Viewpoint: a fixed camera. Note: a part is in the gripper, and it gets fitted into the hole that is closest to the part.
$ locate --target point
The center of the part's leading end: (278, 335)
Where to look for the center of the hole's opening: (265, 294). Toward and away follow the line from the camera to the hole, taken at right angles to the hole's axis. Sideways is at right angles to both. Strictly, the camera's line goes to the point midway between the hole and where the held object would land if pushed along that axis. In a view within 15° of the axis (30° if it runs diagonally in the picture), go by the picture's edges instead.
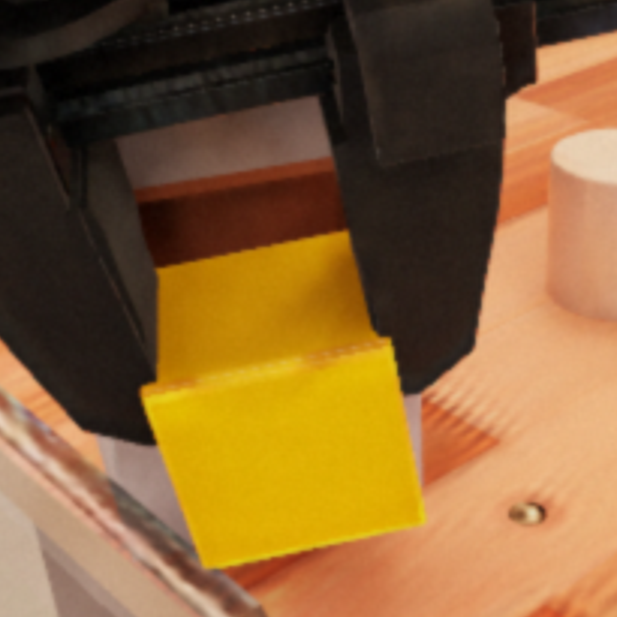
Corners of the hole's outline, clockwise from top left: (130, 204), (369, 163), (379, 370), (165, 419)
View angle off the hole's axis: 31°
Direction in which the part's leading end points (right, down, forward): [-0.15, -0.60, 0.78]
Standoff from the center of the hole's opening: 0.48 cm
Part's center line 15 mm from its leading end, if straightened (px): (311, 389)
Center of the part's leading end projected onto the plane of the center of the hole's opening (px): (268, 319)
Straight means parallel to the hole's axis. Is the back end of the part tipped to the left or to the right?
left
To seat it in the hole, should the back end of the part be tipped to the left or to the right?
right
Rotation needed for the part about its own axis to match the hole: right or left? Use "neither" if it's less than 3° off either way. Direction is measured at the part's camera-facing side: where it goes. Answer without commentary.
Right
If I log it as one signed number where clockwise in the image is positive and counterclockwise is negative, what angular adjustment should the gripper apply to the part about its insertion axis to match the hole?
8°
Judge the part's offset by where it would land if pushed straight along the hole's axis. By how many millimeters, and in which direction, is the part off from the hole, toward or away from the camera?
3.8 mm away from the camera
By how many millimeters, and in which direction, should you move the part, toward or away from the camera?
3.8 mm toward the camera
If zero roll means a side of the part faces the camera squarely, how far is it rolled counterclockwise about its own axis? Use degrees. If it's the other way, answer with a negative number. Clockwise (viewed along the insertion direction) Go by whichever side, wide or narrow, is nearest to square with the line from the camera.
6
